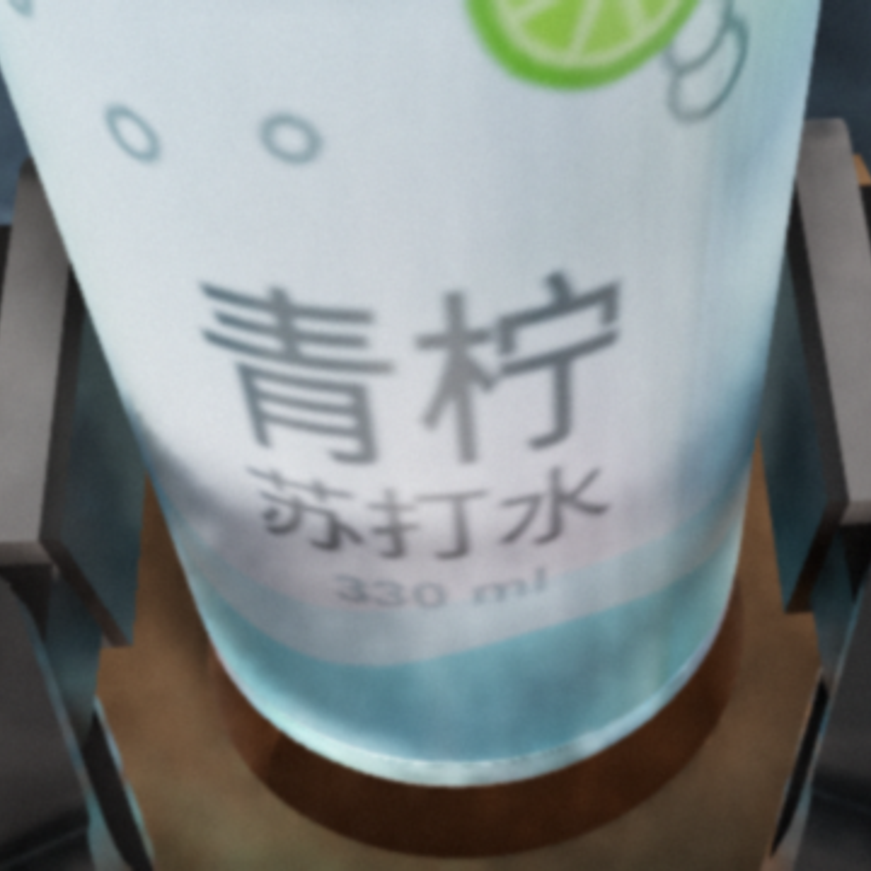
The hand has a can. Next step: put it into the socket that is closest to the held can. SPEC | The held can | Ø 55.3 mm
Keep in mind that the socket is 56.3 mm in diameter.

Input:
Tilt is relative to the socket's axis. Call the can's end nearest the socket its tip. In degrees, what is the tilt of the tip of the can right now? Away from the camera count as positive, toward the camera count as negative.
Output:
+5°
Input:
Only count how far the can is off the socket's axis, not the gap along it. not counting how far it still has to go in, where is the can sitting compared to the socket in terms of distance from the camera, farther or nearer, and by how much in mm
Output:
farther, 4 mm
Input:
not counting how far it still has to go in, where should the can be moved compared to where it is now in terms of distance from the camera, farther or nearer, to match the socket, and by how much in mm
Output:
nearer, 4 mm
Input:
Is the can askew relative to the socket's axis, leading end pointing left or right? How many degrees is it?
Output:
1 degree left
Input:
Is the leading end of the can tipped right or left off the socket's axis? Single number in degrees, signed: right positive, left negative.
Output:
-1
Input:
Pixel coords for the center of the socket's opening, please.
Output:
[474, 613]
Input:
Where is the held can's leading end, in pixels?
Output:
[467, 550]
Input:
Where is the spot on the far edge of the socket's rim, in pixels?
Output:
[449, 424]
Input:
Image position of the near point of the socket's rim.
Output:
[506, 855]
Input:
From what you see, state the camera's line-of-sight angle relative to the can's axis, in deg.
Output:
34
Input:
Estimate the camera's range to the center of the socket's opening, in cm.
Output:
16.2 cm
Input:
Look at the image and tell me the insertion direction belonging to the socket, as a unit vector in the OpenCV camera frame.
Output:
[0.06, 0.69, 0.72]
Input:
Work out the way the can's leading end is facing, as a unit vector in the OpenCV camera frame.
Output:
[0.03, 0.62, 0.78]
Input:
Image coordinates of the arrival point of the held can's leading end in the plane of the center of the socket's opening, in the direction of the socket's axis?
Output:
[471, 586]
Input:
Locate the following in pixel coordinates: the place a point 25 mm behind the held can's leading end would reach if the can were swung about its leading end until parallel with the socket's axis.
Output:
[444, 379]
